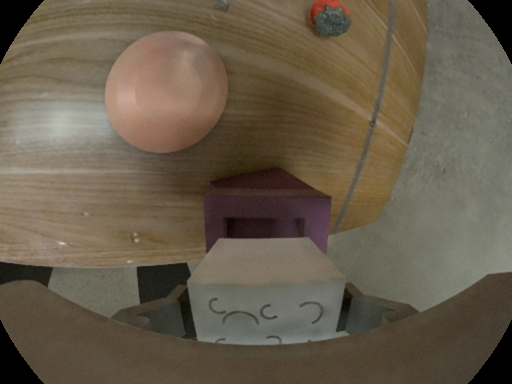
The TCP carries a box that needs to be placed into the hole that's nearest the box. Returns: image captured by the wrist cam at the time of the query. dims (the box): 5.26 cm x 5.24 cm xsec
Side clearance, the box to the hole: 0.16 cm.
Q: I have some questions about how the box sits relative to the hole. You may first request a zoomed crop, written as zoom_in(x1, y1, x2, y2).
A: zoom_in(120, 150, 350, 380)
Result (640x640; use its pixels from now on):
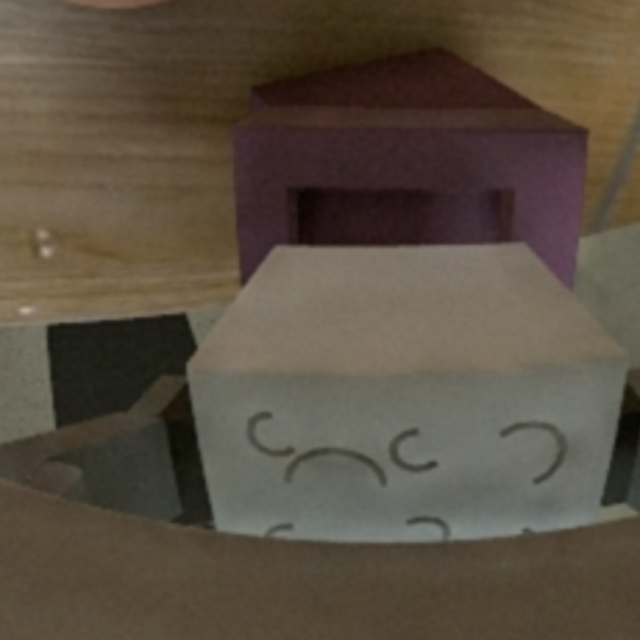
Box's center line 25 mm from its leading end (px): [403, 422]
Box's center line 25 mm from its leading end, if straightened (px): [403, 432]
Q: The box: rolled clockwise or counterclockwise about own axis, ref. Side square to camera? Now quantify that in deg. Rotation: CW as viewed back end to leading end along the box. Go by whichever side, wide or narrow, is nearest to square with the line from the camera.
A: 2 deg clockwise
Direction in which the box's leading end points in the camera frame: [0.02, -0.04, 1.00]
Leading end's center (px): [400, 359]
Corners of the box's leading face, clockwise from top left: [273, 244], [526, 241], [510, 447], [289, 450]
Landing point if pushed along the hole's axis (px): [398, 307]
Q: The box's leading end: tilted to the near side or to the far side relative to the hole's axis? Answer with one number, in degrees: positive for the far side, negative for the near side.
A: 6
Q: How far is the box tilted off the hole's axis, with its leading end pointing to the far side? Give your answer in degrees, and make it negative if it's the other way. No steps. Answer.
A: 6
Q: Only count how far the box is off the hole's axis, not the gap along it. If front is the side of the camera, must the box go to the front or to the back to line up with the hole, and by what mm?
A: To the front, 4 mm.
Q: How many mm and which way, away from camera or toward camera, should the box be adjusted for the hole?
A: 4 mm toward the camera.
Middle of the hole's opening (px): [399, 293]
